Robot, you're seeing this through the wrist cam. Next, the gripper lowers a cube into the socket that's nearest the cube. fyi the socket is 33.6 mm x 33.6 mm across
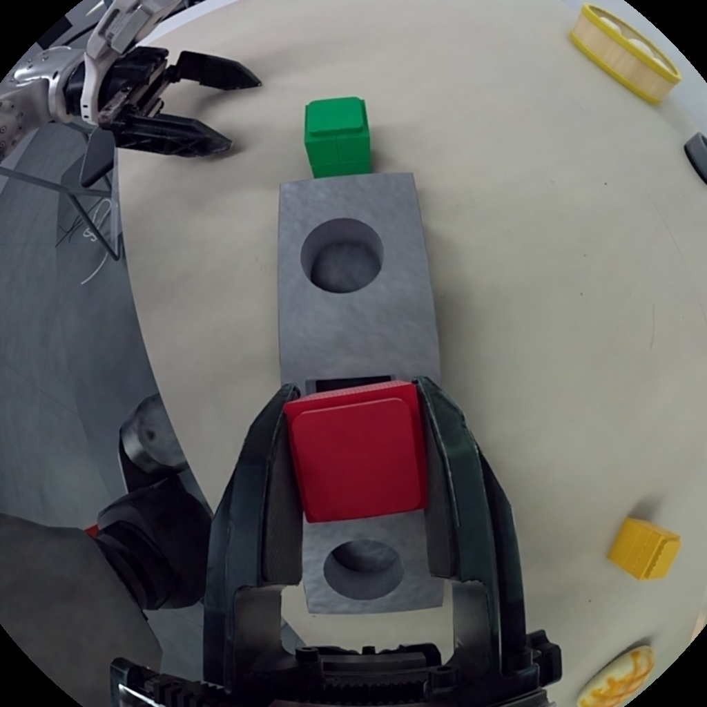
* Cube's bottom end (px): [362, 430]
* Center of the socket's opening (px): [352, 422]
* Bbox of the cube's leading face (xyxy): [312, 379, 412, 477]
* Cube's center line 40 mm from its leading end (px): [358, 461]
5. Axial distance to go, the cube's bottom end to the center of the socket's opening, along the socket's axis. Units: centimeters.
Hard to tell when looking along the axis: roughly 0.10 to 1.30 cm. A side view would settle it.
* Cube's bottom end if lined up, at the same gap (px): [352, 423]
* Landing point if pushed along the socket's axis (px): [362, 429]
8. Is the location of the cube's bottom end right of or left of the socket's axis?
Right
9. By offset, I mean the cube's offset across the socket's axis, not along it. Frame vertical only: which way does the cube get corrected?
Toward the top
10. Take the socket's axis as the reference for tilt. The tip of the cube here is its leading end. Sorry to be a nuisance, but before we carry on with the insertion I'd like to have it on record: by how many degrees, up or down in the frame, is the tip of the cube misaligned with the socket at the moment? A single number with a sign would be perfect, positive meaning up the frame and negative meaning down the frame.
+2°
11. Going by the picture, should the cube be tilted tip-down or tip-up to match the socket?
tip-down
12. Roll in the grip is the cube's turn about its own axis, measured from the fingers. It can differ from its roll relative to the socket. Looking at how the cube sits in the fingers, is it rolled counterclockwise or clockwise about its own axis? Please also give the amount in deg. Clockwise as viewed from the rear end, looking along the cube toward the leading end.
Counterclockwise, 6°
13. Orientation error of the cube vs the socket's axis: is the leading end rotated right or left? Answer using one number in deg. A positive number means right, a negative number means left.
1
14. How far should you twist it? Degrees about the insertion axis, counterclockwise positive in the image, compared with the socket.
-5
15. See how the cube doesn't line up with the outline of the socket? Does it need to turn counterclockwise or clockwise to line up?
clockwise
